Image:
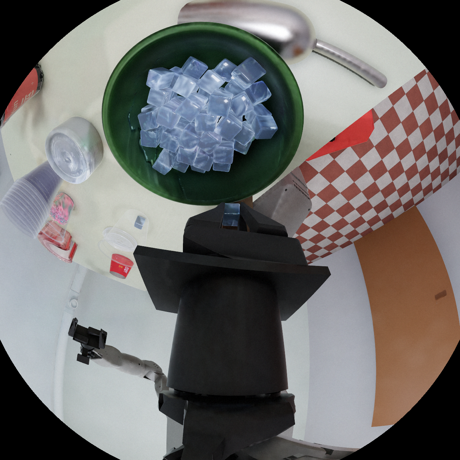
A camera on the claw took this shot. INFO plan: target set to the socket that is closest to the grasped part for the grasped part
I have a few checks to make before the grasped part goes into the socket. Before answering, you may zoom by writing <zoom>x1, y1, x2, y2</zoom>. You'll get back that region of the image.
<zoom>180, 160, 280, 260</zoom>
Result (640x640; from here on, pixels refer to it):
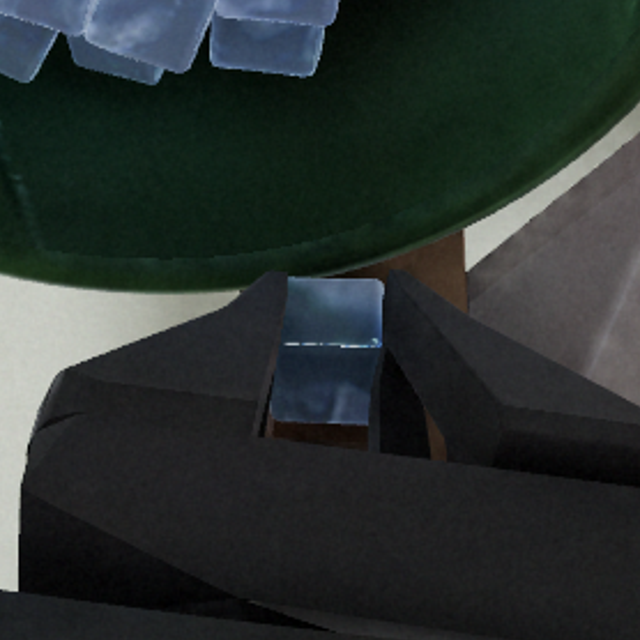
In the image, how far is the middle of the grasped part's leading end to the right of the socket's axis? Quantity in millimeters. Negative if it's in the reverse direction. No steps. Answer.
0
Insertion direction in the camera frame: [-0.03, 0.60, 0.80]
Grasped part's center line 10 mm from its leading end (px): [328, 345]
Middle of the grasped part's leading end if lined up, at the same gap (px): [328, 388]
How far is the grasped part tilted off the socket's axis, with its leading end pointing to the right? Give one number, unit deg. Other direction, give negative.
2
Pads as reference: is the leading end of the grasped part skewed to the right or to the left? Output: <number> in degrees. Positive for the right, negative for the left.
8
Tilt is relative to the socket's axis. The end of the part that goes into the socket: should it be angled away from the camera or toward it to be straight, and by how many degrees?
Away from the camera, 5°
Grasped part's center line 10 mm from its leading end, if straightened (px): [330, 349]
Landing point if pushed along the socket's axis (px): [328, 396]
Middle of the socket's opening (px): [328, 395]
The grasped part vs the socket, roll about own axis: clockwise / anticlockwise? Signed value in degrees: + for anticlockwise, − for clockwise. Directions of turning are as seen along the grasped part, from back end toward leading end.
1
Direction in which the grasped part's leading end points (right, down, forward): [0.00, 0.66, 0.75]
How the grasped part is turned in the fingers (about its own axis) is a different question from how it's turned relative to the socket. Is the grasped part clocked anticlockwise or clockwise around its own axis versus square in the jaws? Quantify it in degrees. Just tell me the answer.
0°
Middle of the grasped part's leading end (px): [328, 389]
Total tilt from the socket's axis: 5°
